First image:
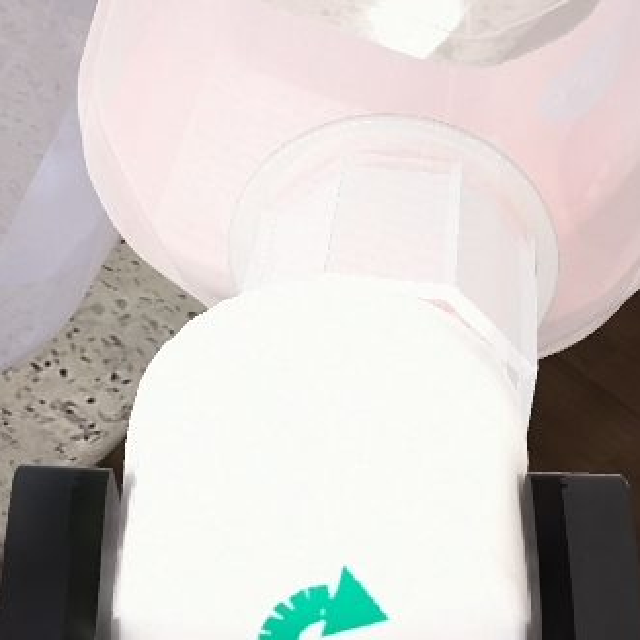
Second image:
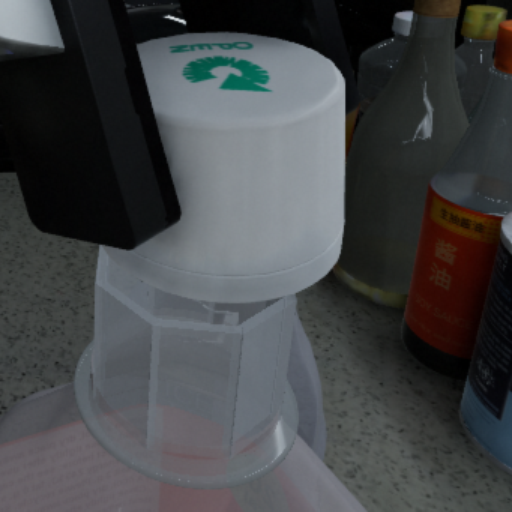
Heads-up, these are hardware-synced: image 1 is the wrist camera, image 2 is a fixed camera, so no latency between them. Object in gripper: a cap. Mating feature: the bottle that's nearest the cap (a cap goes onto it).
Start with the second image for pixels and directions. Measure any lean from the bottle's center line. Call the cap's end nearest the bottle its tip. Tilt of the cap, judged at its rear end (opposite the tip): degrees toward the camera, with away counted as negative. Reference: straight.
5°
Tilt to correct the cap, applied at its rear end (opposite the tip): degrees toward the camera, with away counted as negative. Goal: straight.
-5°
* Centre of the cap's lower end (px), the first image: x=325, y=439
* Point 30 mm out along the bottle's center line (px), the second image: x=206, y=62
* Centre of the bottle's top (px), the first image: x=377, y=401
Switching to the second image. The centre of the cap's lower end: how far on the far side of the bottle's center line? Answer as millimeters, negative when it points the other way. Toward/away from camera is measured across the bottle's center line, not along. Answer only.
3
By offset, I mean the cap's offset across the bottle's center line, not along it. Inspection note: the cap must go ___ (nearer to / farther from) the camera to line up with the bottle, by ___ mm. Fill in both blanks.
Nearer to, 3 mm
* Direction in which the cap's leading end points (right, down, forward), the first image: [0.03, -0.54, 0.84]
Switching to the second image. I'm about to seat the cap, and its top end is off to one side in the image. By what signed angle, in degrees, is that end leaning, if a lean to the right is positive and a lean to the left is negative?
-3°
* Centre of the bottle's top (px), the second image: x=191, y=267
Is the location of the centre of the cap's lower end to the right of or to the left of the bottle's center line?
Right
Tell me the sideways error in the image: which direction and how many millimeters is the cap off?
Right, 2 mm
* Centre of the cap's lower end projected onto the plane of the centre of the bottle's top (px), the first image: x=332, y=397
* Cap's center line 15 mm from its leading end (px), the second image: x=213, y=128
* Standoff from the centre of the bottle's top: 6 mm
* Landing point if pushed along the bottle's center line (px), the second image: x=209, y=257
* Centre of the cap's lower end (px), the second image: x=212, y=223
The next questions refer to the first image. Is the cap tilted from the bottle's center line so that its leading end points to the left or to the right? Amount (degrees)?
6 degrees left
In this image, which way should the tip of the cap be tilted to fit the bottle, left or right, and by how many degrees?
Right, 6 degrees
